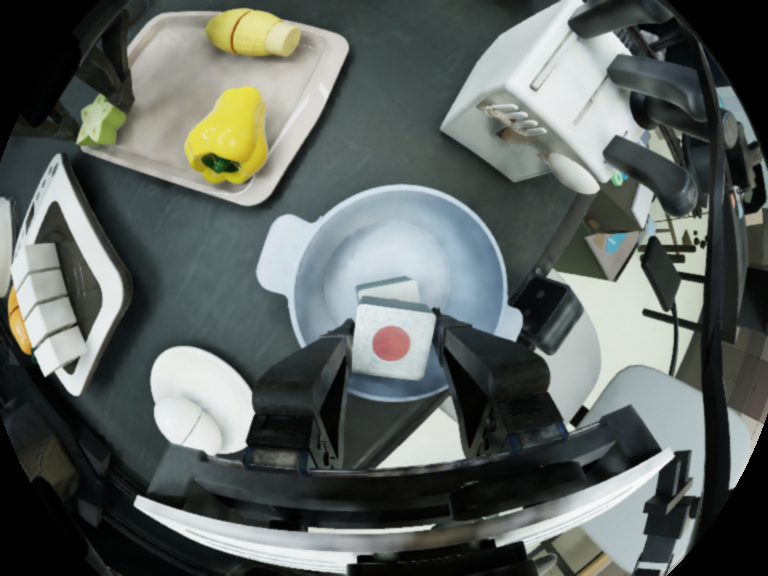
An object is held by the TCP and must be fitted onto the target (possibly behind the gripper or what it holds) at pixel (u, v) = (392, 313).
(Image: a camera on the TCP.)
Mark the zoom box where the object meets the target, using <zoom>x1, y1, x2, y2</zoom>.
<zoom>310, 270, 450, 410</zoom>
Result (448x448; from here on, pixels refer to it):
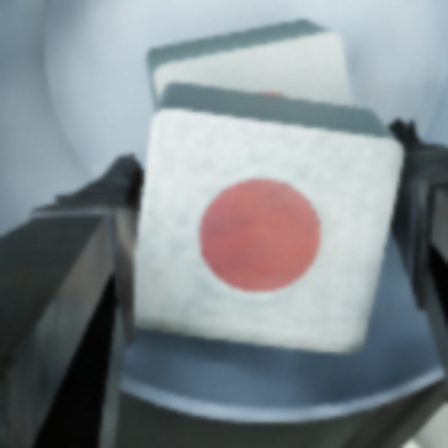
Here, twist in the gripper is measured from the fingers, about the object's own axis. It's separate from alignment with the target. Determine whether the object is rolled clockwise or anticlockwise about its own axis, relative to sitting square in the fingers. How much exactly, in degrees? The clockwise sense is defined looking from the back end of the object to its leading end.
clockwise, 12°
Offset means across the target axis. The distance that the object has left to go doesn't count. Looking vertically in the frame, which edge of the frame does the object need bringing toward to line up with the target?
The top edge
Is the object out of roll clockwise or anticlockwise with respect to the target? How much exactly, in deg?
clockwise, 18°
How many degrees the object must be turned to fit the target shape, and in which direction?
18° counterclockwise
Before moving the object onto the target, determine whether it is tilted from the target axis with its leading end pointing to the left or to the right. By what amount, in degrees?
right, 9°
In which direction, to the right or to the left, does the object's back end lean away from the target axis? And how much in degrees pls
left, 9°
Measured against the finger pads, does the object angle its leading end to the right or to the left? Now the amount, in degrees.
0°
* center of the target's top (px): (263, 139)
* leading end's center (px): (257, 194)
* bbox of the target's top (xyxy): [150, 29, 366, 246]
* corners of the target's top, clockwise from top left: (150, 66), (342, 29), (366, 205), (186, 246)
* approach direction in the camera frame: [-0.17, -0.16, 0.97]
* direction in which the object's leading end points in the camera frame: [-0.02, -0.16, 0.99]
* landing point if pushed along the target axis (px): (239, 167)
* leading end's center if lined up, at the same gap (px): (283, 163)
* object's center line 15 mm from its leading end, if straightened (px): (275, 222)
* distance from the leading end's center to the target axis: 7.1 mm
